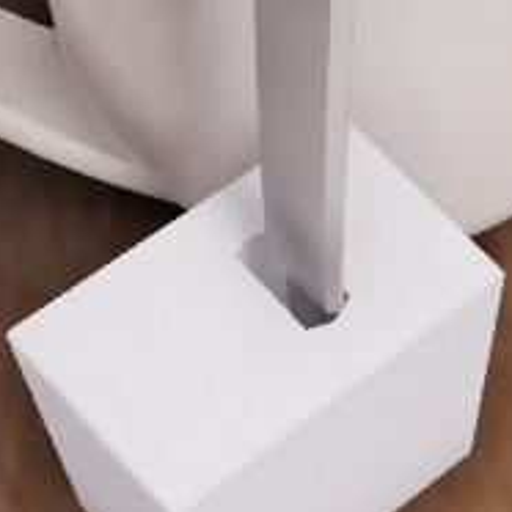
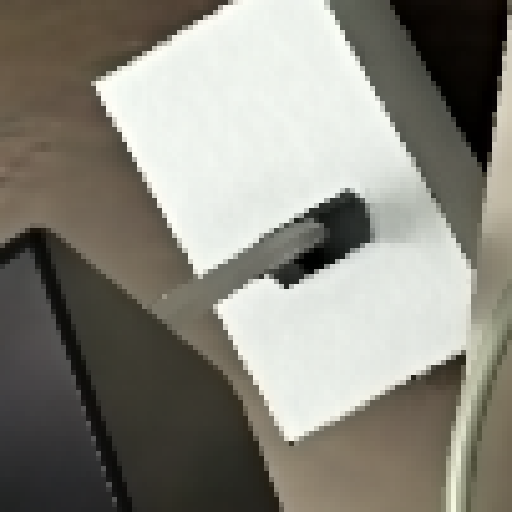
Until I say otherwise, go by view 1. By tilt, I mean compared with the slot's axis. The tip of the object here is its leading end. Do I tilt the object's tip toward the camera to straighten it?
No.
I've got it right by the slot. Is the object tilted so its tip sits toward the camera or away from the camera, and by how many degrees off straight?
Tip toward the camera, 3°
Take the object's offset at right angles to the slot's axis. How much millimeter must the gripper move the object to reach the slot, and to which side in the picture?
1.3 mm to the left
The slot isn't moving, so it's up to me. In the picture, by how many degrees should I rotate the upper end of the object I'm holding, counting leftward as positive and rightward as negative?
3°
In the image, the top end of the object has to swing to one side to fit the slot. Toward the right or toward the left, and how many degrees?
Toward the left, 3°
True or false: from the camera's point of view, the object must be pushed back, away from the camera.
True
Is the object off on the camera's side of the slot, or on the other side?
the camera's side
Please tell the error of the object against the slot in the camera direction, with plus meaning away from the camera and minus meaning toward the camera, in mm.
-2.4 mm
